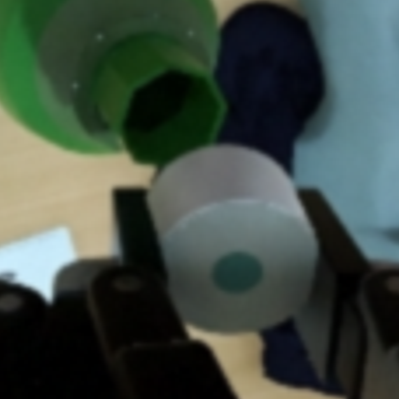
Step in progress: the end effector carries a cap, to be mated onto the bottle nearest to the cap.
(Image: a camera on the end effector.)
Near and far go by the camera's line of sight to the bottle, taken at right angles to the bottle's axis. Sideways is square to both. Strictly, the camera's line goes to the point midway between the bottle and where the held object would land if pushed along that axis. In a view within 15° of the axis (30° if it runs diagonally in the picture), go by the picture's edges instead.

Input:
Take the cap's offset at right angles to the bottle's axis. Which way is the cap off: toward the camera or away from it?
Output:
Away from the camera, 13.7 mm.
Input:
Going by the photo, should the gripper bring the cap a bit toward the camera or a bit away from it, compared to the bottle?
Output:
A bit toward the camera, 13.7 mm.
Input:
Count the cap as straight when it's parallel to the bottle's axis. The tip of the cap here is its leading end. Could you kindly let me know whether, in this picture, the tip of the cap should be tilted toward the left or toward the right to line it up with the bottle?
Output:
The tip should be tilted toward the left.
